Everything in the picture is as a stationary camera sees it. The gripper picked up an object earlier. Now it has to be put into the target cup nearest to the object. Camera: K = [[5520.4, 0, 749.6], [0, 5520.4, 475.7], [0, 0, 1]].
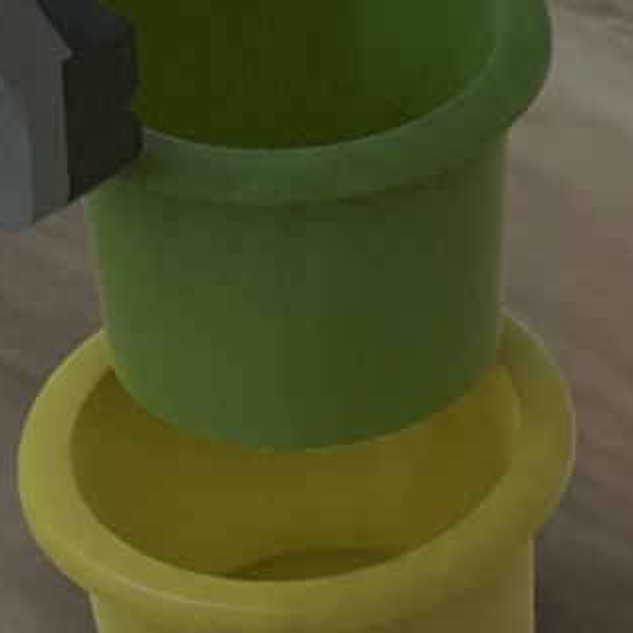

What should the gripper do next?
Tilt the object's back end 2 degrees left and 3 degrees towards the camera, pivoting on its leading end. Move the object 2 mm left and 10 mm towards the camera. Then guide it straight in.
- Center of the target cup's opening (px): x=294, y=428
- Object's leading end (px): x=305, y=334
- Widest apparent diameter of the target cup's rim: 451 px
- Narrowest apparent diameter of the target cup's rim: 286 px
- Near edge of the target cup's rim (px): x=312, y=576
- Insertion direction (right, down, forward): [0.04, 0.76, 0.65]
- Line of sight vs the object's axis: 54 degrees
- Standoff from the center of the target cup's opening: 4 mm
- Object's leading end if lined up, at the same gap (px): x=290, y=397
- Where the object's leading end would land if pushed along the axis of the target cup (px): x=309, y=365
